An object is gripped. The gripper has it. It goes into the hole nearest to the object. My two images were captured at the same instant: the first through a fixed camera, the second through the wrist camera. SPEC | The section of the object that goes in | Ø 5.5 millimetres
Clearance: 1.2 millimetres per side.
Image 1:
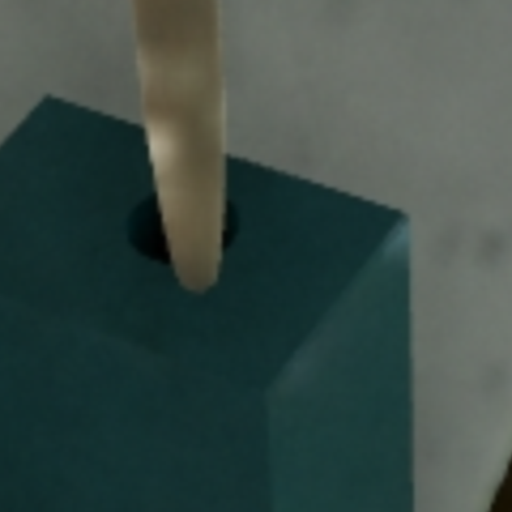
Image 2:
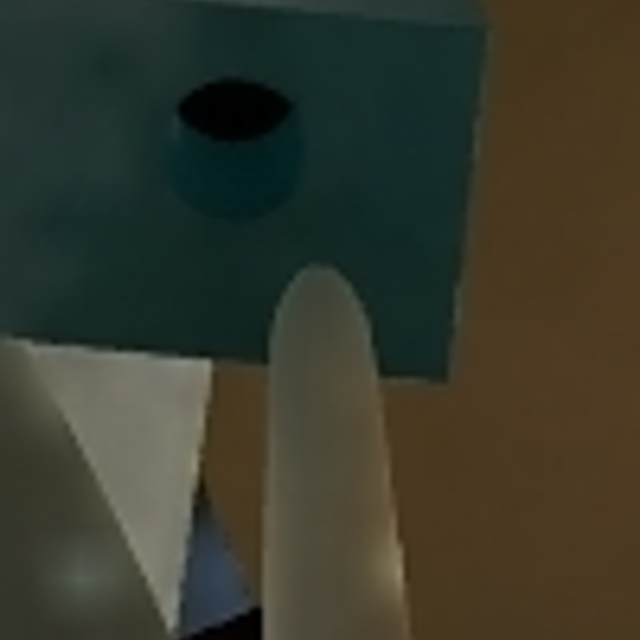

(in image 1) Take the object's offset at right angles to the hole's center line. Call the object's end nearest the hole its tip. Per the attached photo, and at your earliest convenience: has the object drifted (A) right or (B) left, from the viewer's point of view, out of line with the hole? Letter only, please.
A
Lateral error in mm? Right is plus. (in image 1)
0.8 mm
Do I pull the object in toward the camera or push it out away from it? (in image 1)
Push it out away from the camera, 8.5 mm.
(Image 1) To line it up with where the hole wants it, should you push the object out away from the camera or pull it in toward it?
Push out
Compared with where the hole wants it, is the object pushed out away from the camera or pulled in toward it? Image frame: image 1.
Pulled in
